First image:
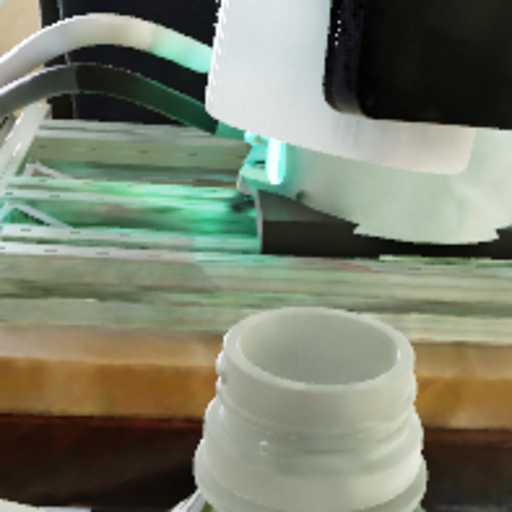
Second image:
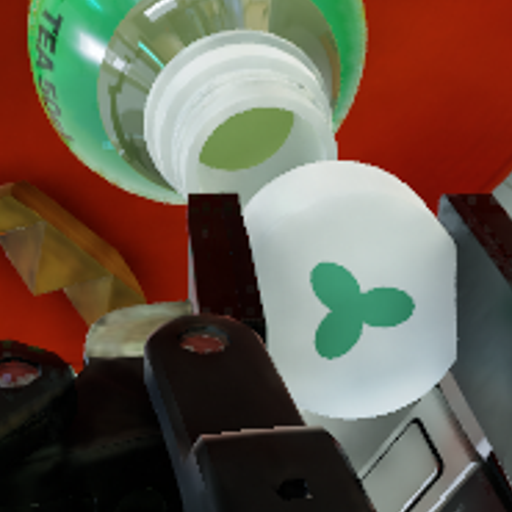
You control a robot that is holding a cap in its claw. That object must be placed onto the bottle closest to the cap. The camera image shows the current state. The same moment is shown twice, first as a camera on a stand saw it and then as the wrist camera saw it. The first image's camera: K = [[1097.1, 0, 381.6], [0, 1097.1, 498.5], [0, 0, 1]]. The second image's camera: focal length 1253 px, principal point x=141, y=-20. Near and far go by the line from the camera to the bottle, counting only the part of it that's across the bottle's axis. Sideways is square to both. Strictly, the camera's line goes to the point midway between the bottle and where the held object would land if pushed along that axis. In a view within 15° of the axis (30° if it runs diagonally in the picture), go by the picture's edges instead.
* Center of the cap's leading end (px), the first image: x=336, y=142
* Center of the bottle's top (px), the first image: x=319, y=346
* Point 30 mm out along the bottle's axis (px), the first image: x=334, y=113
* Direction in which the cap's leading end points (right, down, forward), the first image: [-0.22, 0.90, 0.37]
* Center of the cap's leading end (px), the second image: x=333, y=265
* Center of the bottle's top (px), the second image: x=261, y=168
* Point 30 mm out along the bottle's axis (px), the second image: x=310, y=266
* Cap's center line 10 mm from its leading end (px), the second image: x=346, y=290
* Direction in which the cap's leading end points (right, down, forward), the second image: [-0.02, -0.11, 0.99]
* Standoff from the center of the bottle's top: 28 mm
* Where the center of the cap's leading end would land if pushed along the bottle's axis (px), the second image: x=285, y=175
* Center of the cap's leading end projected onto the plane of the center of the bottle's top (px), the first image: x=321, y=360
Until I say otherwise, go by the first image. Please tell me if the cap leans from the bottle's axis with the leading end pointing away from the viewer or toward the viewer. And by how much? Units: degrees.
Toward, 11 deg
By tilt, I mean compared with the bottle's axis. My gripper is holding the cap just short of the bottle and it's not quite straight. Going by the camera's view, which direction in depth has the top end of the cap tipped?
Away from the camera
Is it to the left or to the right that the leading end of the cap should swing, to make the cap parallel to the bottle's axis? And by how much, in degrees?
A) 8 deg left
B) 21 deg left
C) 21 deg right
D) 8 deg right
D
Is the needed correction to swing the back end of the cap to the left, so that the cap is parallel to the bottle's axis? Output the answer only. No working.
Yes
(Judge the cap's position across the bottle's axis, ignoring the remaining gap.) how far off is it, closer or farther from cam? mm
closer, 4 mm
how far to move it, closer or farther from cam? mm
farther, 4 mm
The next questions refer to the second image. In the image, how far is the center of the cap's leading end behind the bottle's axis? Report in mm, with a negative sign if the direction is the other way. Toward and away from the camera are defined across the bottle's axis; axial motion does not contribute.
3
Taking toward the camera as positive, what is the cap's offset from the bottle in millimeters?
-3 mm
